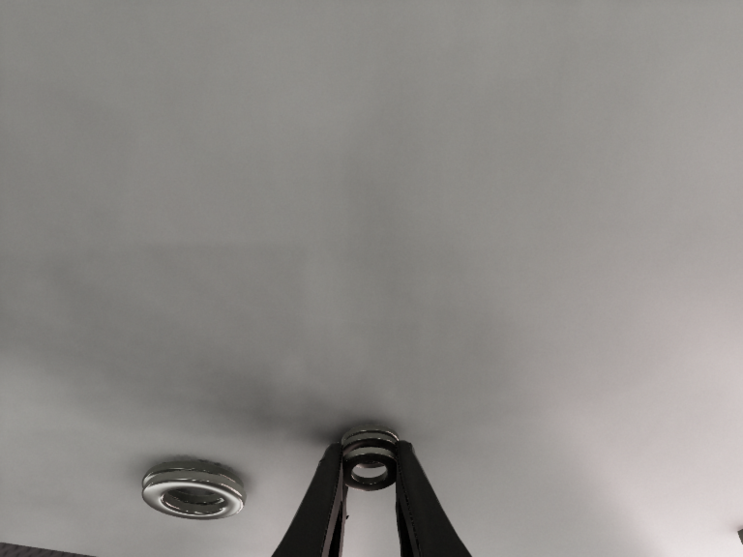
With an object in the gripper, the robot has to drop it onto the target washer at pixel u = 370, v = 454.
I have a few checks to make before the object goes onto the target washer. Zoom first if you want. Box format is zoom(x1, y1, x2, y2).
zoom(310, 380, 430, 500)
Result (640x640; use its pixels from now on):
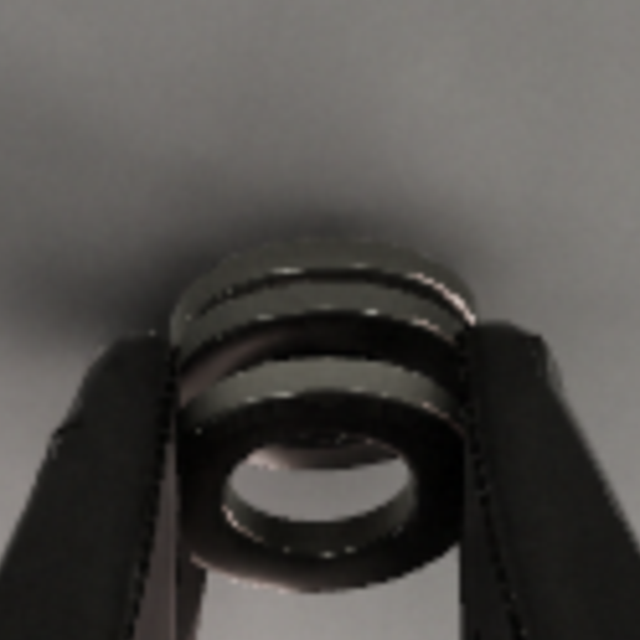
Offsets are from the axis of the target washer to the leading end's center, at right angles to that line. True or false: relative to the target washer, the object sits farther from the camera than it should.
False
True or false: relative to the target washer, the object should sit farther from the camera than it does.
True
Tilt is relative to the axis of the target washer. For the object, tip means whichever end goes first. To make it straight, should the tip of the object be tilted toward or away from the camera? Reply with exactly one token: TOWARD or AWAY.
TOWARD
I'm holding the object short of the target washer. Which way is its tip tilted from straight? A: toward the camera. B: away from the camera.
B
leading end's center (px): [319, 463]
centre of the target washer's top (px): [322, 399]
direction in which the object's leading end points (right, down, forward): [-0.03, -0.42, 0.90]
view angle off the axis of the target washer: 64°
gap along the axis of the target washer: 4.4 mm
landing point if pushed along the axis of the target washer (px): [317, 383]
